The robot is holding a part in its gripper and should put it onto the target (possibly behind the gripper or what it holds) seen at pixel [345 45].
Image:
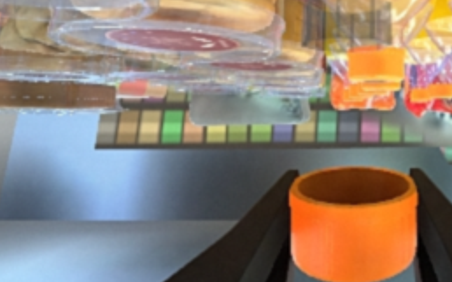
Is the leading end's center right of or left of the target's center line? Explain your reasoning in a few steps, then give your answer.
Leading end at [353, 183], target at [345, 45]
Gap along the axis ≈ 35.8 mm
Pushed straight on, it lands at [355, 41]
Its miss has a component of 9.6 px right
Scale that way ≈ 3.59 px/mm
Offset = 9.6 / 3.59 = 2.7 mm
So: right
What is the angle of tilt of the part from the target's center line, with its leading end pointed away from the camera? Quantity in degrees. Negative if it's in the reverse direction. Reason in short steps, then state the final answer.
Leading end at [353, 183]
10 mm back along its center line: [353, 226]
If it were straight, that would be at [353, 228]
The difference has a component of 1.6 px away from the camera
At about 1.16 px/mm, that's 1.6 / 1.16 = 1.4 mm
Its rear end leans asin(1.4 / 10) = 8° that way, so its leading end points toward the camera
So: -8
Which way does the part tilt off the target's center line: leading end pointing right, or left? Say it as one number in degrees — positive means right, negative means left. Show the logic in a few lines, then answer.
Leading end at [353, 183]
10 mm back along its center line: [353, 226]
If it were straight, that would be at [353, 228]
The difference has a component of 0.6 px right
At about 4.11 px/mm, that's 0.6 / 4.11 = 0.1 mm
Its rear end leans asin(0.1 / 10) = 1° that way, so its leading end points left
So: -1
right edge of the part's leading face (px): [417, 182]
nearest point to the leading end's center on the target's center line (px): [343, 179]
